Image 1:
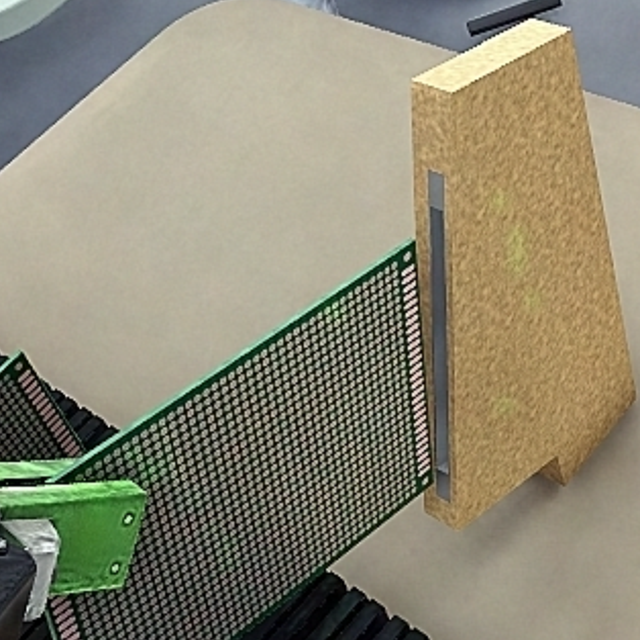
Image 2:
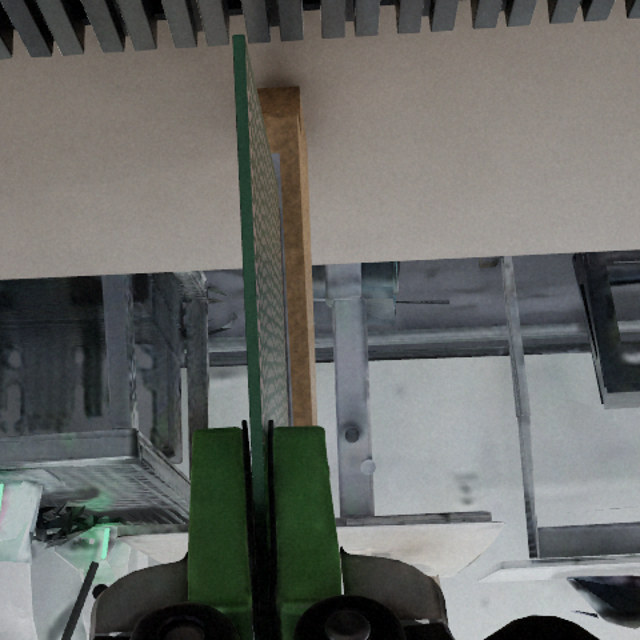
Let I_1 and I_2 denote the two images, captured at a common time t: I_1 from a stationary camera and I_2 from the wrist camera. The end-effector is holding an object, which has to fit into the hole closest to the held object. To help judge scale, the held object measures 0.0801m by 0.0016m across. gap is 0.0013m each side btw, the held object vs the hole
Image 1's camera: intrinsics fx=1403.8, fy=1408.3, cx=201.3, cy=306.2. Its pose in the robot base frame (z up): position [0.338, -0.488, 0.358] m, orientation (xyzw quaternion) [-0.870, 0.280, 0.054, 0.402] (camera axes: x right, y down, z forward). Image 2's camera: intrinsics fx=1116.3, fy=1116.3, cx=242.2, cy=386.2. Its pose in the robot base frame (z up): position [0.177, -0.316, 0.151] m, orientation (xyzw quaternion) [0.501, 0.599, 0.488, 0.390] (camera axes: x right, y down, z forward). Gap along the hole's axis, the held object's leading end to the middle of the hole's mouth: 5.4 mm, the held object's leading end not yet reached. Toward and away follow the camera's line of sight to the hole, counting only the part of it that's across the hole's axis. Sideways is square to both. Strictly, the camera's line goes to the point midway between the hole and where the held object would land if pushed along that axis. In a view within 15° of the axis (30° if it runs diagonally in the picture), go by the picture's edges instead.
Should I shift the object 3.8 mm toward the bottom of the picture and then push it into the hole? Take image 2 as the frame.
No. Tilt the object's rear end 3° toward the bottom of the picture, pivoting on its leading end. Then make that move, and slide it straight in.
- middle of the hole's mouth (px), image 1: (439, 348)
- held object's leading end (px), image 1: (423, 367)
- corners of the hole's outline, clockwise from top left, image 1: (430, 206), (443, 211), (448, 474), (436, 468)
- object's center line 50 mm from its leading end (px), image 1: (284, 469)
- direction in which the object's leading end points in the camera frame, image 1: [0.75, -0.47, 0.47]
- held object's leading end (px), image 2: (282, 353)
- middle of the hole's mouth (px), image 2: (279, 368)
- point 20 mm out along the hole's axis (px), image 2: (276, 373)
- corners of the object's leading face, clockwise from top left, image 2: (271, 184), (277, 184), (292, 521), (286, 521)
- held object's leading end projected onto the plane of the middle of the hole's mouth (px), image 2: (282, 352)
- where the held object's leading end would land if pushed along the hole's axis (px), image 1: (437, 358)
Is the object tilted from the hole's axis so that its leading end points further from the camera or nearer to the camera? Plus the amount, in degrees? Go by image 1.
nearer, 3°
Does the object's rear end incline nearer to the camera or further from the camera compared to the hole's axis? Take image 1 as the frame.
further
